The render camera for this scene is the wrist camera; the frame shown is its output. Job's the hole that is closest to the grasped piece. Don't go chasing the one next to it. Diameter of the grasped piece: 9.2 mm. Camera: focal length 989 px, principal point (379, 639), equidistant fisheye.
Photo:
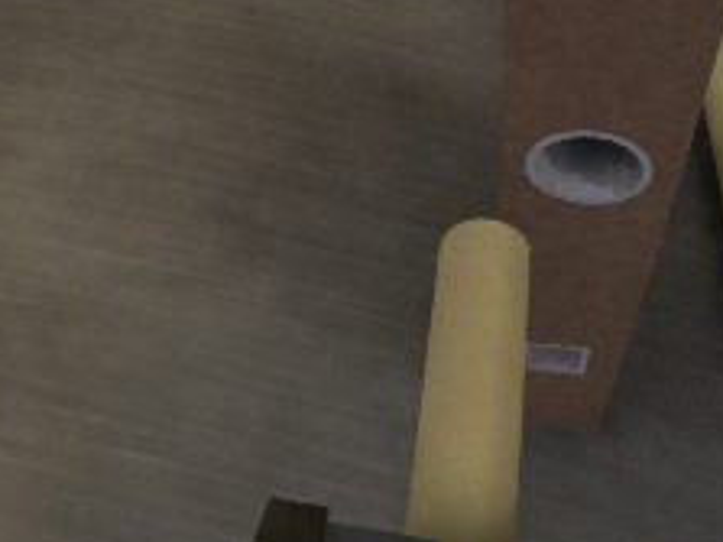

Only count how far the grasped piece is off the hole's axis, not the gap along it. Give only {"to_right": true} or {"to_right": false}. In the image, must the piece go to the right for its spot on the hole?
{"to_right": true}
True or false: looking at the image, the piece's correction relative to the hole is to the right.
True
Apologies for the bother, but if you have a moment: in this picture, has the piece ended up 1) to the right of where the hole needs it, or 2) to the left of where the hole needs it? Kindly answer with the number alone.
2
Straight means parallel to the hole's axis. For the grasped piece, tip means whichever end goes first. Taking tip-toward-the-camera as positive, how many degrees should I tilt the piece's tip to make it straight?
14 degrees
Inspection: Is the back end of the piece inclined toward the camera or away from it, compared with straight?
The back end is inclined 14° toward the camera.
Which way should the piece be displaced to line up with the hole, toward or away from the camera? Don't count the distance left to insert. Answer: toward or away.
away
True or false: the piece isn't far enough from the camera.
True
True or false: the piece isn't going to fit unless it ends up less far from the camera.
False
